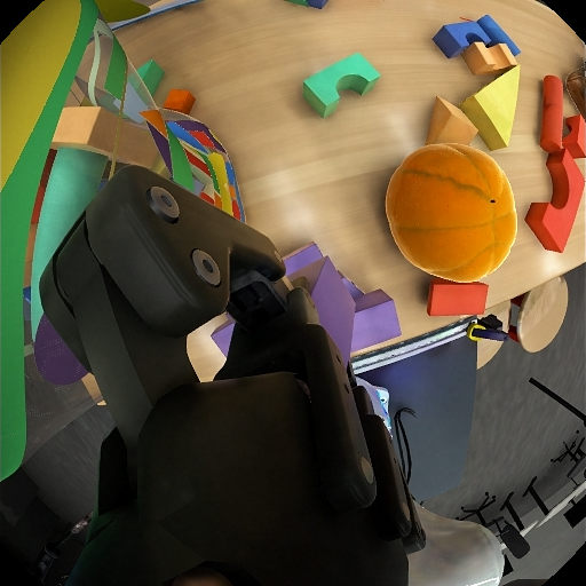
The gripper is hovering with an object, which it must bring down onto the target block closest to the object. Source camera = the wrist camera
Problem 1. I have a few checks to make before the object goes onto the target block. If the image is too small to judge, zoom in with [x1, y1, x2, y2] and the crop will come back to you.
[180, 160, 400, 380]
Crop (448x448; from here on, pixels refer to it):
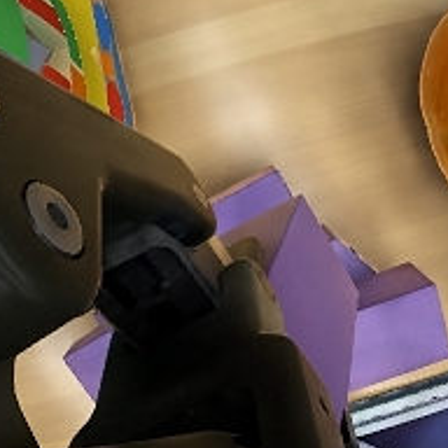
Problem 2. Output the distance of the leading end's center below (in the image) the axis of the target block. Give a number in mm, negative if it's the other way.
-1
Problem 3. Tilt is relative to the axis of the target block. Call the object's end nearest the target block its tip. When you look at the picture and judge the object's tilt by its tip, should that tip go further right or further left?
The tip should go further left.
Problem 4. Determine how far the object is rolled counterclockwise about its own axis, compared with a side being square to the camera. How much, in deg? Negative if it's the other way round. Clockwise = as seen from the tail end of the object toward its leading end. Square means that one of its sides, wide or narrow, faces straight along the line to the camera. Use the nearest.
-33
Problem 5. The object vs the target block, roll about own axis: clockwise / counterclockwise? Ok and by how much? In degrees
2 degrees counterclockwise
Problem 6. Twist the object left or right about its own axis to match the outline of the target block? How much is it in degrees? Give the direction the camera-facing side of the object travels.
2 degrees right
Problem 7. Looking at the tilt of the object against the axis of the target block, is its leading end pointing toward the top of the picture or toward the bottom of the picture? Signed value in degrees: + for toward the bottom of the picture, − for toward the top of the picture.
-11
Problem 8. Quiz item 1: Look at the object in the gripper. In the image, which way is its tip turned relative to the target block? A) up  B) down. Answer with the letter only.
A
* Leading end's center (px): [229, 291]
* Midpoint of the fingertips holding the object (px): [262, 325]
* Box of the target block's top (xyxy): [137, 167, 316, 312]
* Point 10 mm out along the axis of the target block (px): [226, 246]
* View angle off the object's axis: 32 degrees
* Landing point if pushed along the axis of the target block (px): [231, 239]
